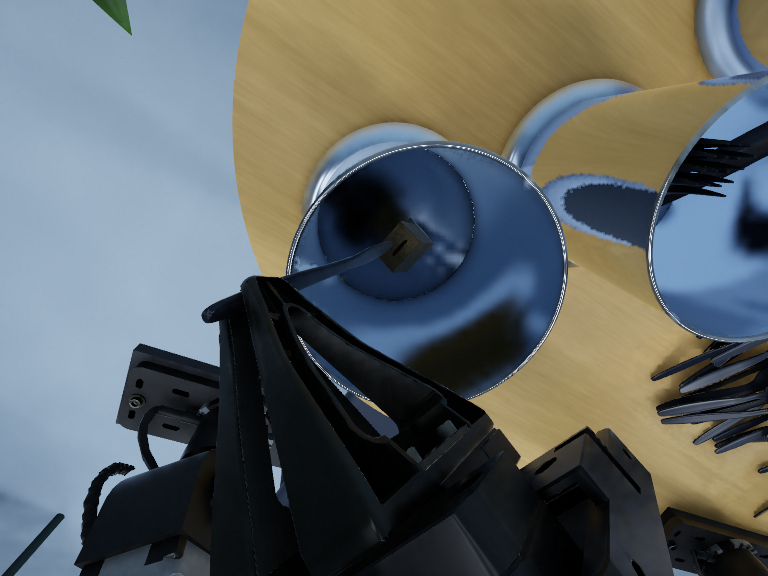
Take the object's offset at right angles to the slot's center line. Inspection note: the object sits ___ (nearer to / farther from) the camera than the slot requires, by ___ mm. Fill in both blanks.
Nearer to, 1.7 mm

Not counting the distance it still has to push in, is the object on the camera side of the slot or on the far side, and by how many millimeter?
On the camera side, 1.7 mm.

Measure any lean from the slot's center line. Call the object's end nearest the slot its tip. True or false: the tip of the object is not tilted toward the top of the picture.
False

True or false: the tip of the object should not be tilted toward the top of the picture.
True

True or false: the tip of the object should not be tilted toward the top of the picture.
True

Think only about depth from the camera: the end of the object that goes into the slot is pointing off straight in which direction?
Away from the camera

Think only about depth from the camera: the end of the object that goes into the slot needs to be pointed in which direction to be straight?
Toward the camera

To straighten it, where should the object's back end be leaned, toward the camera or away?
It should be leaned away from the camera.
